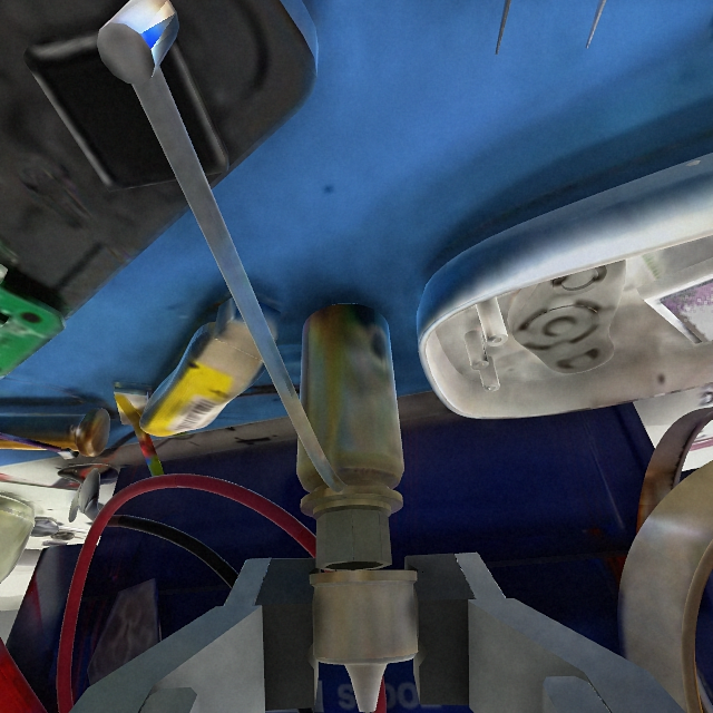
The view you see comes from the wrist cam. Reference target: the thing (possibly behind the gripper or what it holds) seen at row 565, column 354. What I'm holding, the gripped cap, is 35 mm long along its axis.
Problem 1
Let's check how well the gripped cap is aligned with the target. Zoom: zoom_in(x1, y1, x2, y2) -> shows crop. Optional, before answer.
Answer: zoom_in(220, 453, 480, 713)
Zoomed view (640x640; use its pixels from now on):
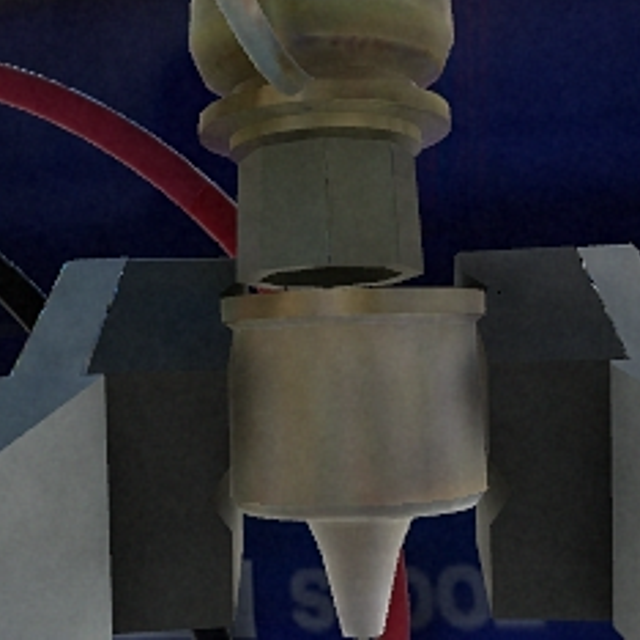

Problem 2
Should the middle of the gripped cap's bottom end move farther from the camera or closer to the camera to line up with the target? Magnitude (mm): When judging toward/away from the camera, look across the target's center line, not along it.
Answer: Closer, 1.9 mm

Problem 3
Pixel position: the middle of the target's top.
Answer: [330, 277]

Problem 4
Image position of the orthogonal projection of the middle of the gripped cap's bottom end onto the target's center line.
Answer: [330, 294]

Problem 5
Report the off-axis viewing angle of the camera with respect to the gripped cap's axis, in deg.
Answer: 87.2 deg

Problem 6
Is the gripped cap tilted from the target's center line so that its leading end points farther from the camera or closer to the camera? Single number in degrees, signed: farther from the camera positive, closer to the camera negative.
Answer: -3.6

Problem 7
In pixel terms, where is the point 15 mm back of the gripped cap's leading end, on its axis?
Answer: [360, 551]

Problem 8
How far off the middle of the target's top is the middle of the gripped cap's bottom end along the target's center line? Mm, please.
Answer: 1.1 mm

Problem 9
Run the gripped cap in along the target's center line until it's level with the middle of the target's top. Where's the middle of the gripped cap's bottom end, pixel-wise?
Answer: [351, 280]

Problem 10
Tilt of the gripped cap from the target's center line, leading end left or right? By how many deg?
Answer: Right, 0.9 deg
